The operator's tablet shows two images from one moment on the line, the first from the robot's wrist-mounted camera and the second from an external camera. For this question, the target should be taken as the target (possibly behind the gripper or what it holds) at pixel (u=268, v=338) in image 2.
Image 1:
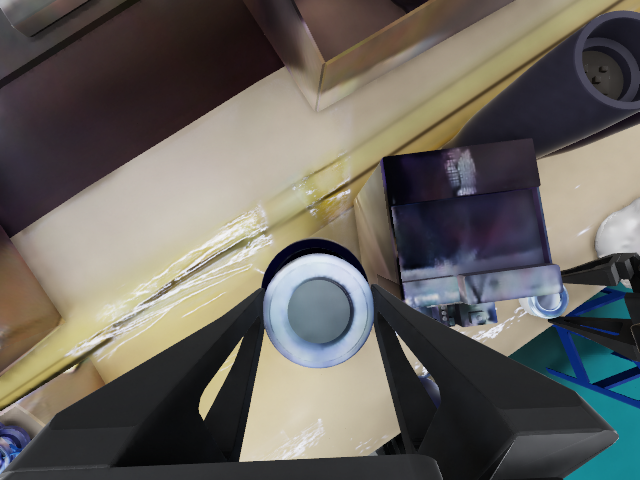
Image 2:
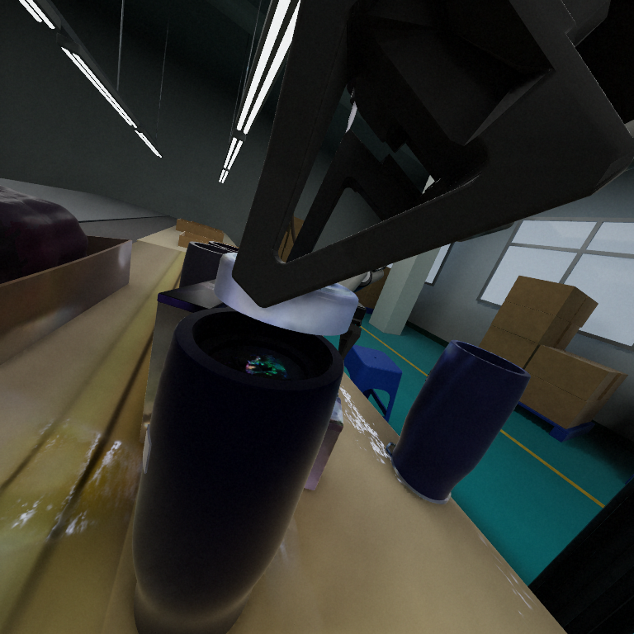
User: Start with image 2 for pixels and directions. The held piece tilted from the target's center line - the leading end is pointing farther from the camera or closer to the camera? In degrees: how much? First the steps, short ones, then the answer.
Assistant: If it were straight, the held piece would be seen about 75° from end-on
It's seen about 76° from end-on
Its tail end leans 76 - 75 = 1° farther from the camera, so its leading end points closer to the camera
Answer: 1 degree closer

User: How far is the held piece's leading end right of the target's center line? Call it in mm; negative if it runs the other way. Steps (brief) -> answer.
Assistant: Leading end at (285, 305), target at (268, 338)
Gap along the axis ≈ 17.0 mm
Pushed straight in, it lands at (275, 338)
Its miss has a component of 6.5 px right
Scale that way ≈ 2.17 px/mm
Offset = 6.5 / 2.17 = 3.0 mm
Answer: 3.0

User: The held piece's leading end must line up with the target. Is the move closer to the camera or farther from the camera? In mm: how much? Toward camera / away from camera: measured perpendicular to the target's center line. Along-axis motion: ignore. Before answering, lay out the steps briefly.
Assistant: Image 2: leading end at (285, 305), target at (268, 338)
Image 1: leading end at (318, 303), target at (314, 293)
Let g be the gap along the axis, d the offset away from image 2's camera, and s the offset to the right in image 2
s ≈ 3.0 mm
In image 2 it looks 16.2 mm out along the axis: 0.91 g + 0.41 d - 0.01 s = 16.2
In image 1 it looks 2.8 mm across the axis (right is positive): 0.94 d + 0.35 s = 2.8
Solving: g = 17.0 mm, d = 1.9 mm
Answer: 1.9 mm closer

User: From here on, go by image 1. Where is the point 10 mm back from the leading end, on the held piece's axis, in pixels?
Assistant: (318, 309)

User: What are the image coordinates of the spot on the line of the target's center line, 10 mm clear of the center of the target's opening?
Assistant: (314, 296)

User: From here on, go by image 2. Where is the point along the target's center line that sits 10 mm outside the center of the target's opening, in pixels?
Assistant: (274, 318)

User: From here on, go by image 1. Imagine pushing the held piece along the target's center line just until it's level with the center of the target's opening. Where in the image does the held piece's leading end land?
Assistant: (318, 297)
